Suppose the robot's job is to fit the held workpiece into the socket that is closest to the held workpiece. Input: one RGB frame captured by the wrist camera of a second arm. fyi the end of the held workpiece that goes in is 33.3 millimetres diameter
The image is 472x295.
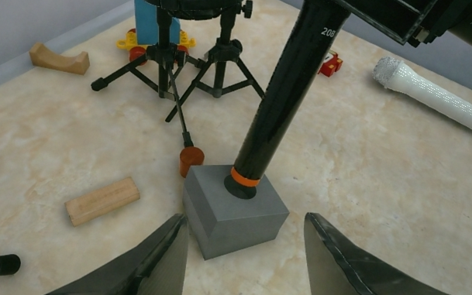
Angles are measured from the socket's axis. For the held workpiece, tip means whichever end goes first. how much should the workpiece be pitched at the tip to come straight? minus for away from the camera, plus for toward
-4°
